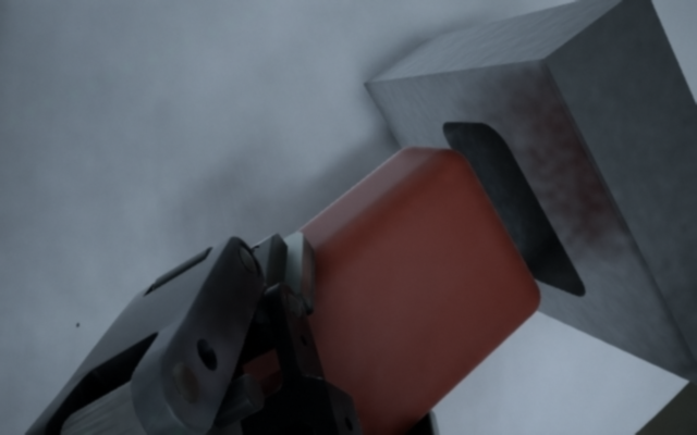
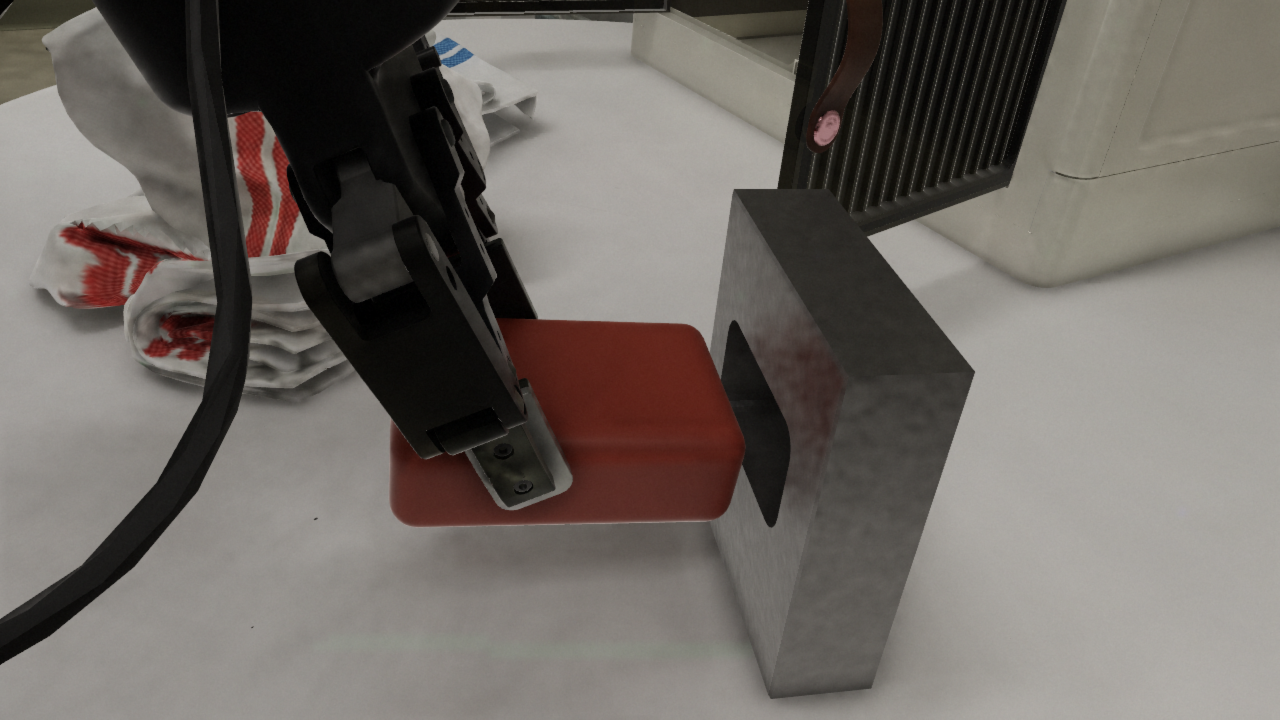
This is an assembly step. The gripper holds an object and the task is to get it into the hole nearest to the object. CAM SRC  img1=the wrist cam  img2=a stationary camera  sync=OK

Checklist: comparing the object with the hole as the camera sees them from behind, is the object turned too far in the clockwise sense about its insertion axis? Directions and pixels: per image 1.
Yes
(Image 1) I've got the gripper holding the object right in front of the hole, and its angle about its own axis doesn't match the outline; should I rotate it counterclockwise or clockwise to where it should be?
Rotate it 3° counterclockwise.
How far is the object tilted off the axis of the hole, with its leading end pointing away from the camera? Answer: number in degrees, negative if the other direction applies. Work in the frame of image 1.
3
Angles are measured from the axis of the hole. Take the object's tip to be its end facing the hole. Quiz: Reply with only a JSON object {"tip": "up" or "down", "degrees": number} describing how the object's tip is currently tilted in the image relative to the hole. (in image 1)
{"tip": "up", "degrees": 2}
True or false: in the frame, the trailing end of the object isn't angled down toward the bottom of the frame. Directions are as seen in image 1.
False
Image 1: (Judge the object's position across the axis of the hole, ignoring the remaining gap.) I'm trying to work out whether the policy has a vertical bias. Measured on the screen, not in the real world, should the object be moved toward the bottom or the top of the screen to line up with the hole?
Bottom
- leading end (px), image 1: [481, 218]
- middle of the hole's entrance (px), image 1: [511, 209]
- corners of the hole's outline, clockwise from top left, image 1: [435, 121], [495, 122], [593, 302], [524, 275]
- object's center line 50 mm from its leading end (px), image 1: [368, 316]
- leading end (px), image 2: [716, 418]
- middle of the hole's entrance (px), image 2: [751, 418]
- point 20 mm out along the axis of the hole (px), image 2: [689, 421]
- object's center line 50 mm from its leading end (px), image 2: [560, 417]
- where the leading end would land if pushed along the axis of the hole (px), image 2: [747, 416]
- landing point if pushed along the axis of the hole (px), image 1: [504, 200]
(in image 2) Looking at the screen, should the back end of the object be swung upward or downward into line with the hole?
downward
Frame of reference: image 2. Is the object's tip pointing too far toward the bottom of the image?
Yes
